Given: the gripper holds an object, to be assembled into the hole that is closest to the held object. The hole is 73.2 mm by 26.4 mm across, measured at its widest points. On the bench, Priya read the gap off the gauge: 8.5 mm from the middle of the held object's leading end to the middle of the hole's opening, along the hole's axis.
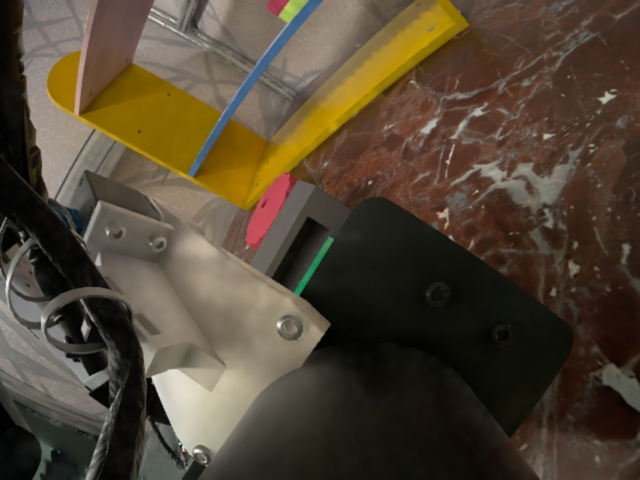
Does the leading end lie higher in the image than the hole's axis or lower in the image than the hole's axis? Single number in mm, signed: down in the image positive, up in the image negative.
+11.7

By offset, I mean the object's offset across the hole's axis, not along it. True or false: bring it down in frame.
False

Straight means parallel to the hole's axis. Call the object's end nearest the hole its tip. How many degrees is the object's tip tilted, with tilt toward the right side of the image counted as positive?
7°

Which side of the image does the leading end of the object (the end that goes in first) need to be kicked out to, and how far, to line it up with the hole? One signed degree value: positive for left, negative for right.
7°

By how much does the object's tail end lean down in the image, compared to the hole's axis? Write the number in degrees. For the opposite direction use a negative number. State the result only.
-5

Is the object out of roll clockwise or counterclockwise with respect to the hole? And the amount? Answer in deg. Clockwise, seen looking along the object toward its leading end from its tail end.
clockwise, 1 degree

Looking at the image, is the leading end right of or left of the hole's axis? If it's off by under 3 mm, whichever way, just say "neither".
right

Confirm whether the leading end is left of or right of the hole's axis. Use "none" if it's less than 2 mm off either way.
right

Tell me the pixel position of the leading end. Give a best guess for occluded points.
[316, 278]

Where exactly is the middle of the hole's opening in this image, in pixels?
[297, 263]

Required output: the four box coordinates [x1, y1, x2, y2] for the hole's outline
[261, 216, 333, 307]

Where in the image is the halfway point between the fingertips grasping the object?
[360, 336]

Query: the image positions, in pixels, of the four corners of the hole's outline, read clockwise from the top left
[307, 216], [333, 231], [288, 307], [261, 296]

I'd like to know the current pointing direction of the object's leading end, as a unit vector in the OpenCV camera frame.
[-0.26, -0.22, 0.94]

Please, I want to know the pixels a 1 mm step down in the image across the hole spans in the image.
1.2

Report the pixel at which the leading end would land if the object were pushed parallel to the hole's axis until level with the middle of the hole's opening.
[312, 274]

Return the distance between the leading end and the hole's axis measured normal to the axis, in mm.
17.5 mm
